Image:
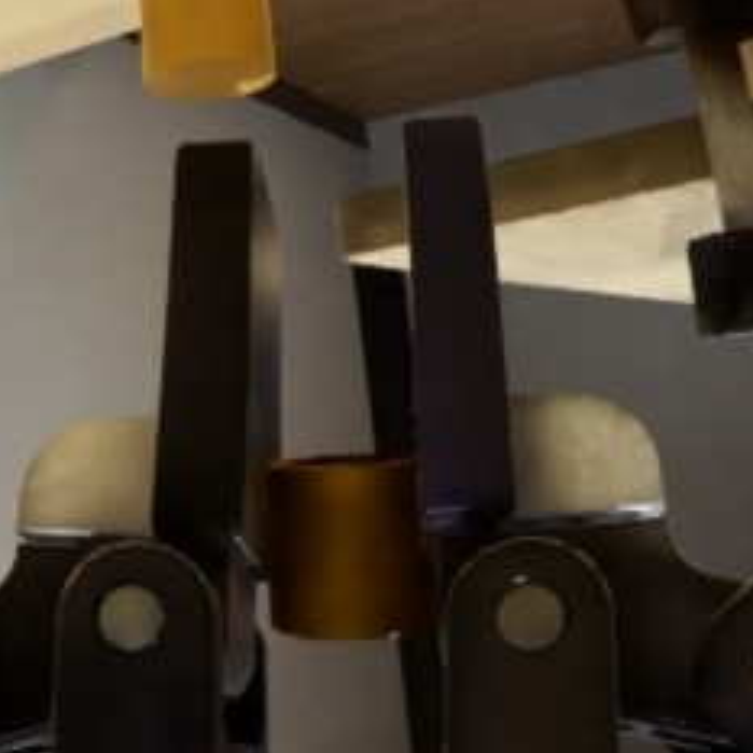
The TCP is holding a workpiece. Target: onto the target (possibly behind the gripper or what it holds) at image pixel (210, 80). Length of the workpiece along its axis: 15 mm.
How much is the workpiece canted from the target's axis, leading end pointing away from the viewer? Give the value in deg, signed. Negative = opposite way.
0
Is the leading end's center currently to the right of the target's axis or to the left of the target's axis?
right
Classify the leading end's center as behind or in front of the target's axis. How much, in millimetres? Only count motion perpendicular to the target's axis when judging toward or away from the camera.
8 mm behind
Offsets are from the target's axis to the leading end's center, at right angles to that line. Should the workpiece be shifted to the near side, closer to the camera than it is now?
Yes
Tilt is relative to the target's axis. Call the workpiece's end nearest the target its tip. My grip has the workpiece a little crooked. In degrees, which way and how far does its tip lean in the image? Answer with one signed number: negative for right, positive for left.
-4°
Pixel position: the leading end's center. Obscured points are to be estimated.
(347, 459)
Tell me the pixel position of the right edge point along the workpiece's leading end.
(432, 454)
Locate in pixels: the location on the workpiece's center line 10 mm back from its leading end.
(352, 566)
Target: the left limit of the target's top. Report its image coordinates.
(145, 88)
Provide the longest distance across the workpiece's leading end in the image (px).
170
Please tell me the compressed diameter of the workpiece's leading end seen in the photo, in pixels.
11
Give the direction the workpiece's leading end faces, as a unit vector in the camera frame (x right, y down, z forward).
[-0.04, -0.97, 0.26]
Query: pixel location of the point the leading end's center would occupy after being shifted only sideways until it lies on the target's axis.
(251, 476)
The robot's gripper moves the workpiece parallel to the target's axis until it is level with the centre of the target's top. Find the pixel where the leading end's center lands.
(304, 96)
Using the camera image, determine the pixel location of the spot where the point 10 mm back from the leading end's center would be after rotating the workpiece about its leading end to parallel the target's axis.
(360, 566)
